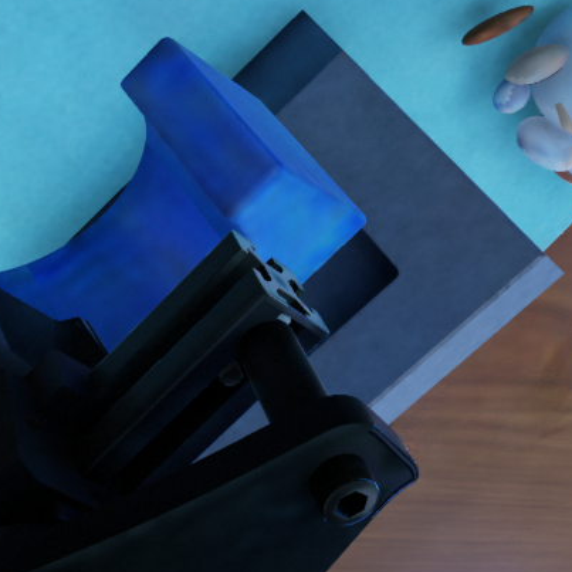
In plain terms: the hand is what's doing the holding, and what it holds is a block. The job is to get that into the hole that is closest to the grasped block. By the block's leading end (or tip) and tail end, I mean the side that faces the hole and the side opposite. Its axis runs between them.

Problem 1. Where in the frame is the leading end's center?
[180, 286]

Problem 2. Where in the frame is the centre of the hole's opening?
[232, 320]

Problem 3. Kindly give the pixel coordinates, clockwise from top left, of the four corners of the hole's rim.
[86, 361], [300, 157], [401, 273], [162, 486]

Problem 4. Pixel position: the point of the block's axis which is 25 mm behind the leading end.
[91, 252]

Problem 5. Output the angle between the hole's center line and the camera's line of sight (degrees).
28°

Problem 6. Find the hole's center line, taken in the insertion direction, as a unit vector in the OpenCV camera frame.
[0.52, 0.29, 0.80]

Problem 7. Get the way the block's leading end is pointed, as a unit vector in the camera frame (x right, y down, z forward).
[0.53, 0.30, 0.79]

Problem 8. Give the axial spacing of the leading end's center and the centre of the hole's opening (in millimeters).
38.9 mm

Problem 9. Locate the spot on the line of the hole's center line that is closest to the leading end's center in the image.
[126, 282]

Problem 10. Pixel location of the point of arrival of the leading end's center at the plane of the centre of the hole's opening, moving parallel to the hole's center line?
[280, 324]

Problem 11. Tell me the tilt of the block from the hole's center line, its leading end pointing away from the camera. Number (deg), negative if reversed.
-1

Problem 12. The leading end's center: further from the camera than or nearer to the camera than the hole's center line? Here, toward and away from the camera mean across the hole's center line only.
nearer
